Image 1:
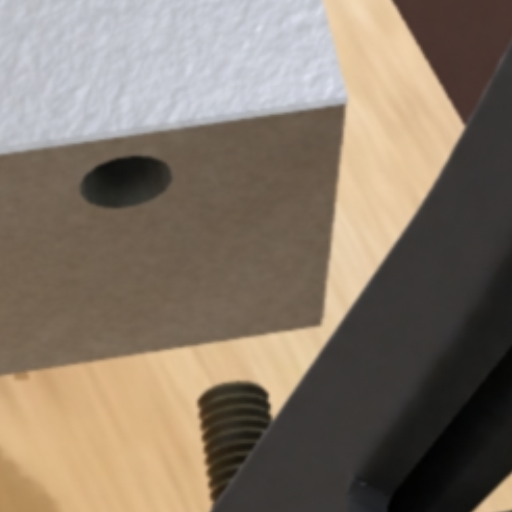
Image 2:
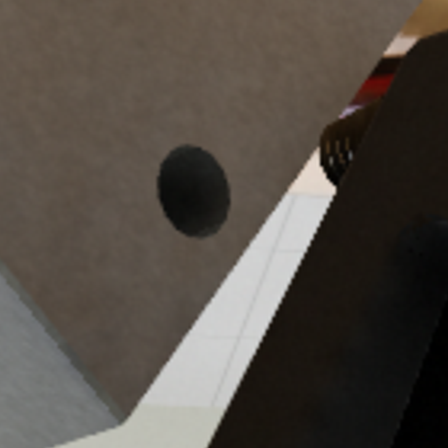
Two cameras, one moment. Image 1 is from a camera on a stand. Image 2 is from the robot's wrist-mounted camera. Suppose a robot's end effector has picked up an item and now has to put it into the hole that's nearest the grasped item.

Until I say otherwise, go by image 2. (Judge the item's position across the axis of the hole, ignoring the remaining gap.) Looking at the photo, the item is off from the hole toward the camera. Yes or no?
Yes
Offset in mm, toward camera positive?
4.5 mm
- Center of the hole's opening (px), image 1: [126, 182]
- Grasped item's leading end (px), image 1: [232, 394]
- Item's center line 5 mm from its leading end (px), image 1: [240, 451]
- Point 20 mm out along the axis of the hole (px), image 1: [167, 390]
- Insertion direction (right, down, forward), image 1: [-0.18, -0.86, 0.48]
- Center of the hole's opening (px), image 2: [194, 191]
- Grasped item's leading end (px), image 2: [343, 160]
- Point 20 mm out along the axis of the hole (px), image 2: [356, 122]
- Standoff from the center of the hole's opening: 21.4 mm
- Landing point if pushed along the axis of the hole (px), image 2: [165, 233]
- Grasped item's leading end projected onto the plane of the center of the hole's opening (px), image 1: [184, 172]
